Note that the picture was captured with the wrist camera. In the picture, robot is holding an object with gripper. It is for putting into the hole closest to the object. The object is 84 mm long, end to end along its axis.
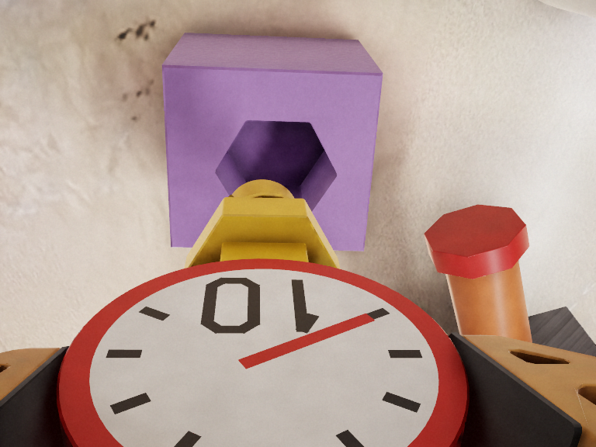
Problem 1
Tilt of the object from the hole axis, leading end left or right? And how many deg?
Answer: left, 1°
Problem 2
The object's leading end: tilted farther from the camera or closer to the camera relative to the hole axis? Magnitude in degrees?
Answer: 0°
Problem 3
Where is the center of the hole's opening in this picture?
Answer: [276, 173]
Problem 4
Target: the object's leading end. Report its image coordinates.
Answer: [262, 208]
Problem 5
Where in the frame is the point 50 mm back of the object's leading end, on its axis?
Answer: [264, 355]
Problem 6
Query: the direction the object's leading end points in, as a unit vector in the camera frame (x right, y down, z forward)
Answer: [-0.06, -0.44, 0.90]
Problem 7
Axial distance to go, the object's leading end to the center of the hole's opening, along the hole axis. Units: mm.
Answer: 19.9 mm
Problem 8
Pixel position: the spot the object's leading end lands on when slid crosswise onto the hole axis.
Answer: [277, 208]
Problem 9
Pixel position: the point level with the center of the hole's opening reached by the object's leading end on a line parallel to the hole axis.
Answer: [262, 174]
